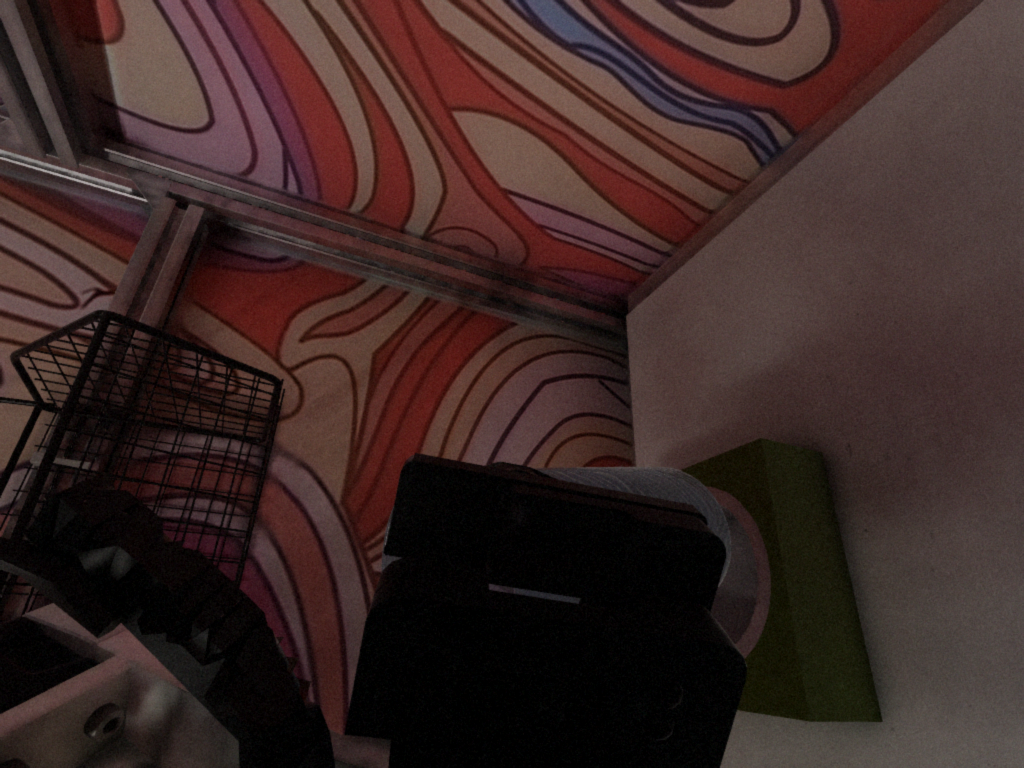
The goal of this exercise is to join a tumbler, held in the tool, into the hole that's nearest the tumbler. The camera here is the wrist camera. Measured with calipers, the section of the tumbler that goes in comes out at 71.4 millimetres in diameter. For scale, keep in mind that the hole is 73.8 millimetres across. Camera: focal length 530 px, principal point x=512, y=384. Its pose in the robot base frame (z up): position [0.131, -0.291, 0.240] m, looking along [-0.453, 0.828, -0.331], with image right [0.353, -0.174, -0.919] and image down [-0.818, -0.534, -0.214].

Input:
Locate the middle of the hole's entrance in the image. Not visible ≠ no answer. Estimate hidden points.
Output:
x=700, y=573

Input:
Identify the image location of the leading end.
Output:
x=668, y=533

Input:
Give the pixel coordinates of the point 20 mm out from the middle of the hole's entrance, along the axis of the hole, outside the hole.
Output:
x=668, y=569

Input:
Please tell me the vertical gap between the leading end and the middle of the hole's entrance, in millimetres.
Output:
19.7 mm

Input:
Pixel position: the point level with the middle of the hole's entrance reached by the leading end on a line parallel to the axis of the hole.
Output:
x=699, y=537

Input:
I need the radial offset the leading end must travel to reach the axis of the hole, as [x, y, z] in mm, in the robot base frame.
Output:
[-11.0, -13.6, 0.0]

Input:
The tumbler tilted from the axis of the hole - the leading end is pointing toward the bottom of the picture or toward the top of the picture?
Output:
Up

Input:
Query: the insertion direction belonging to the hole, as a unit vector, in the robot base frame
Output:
[0.00, 0.00, -1.00]

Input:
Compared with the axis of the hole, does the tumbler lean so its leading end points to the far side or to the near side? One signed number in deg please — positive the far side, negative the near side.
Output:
20.2

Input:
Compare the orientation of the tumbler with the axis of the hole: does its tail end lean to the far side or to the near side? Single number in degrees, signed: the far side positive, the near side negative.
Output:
-20.2

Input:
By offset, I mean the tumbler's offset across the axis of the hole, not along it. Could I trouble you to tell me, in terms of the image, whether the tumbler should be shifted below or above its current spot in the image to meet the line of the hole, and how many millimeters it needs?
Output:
Below, 17.4 mm

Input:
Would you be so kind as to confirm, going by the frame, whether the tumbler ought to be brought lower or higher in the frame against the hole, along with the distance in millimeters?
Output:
Lower, 17.4 mm

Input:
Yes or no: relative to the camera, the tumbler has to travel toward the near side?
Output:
Yes

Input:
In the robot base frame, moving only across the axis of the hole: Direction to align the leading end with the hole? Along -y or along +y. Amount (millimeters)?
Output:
-y, 13.6 mm
